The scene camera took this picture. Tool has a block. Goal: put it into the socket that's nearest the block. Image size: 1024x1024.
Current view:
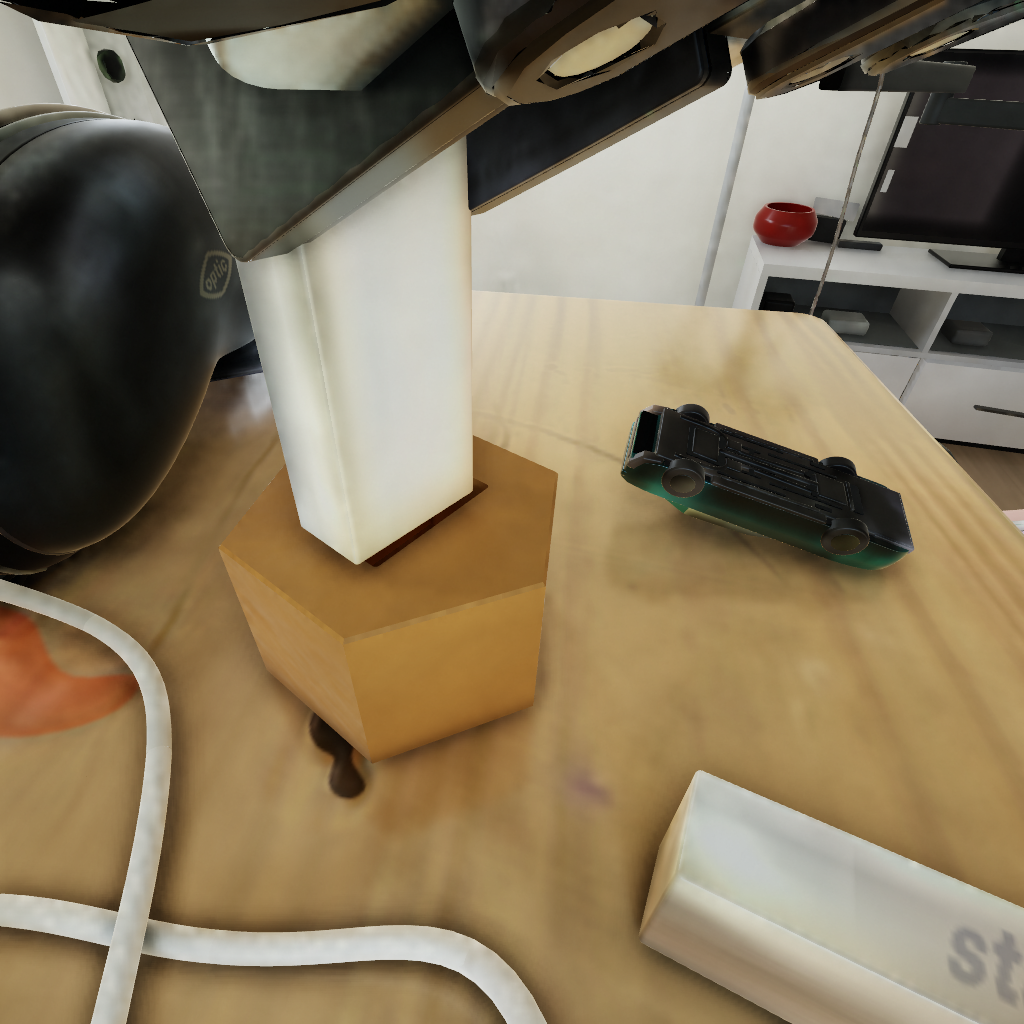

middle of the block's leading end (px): (391, 508)
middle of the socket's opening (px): (404, 504)
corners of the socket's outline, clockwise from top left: (309, 525), (426, 455), (490, 486), (375, 568)
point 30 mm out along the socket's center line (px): (386, 340)
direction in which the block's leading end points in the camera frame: [-0.04, 0.79, 0.61]
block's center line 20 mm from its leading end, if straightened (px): (378, 403)
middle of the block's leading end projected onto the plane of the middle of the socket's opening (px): (392, 517)

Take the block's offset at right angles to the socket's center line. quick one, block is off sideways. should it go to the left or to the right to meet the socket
to the right

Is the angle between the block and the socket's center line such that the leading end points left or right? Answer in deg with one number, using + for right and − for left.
0

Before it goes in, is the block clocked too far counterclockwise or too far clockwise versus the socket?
clockwise

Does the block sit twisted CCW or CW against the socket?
It sits twisted 2° CW.

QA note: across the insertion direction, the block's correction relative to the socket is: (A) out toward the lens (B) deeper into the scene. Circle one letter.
B

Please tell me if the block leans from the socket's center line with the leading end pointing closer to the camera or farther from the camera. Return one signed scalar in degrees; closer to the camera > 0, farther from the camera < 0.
+1

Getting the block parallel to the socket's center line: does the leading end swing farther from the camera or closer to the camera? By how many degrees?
1° farther
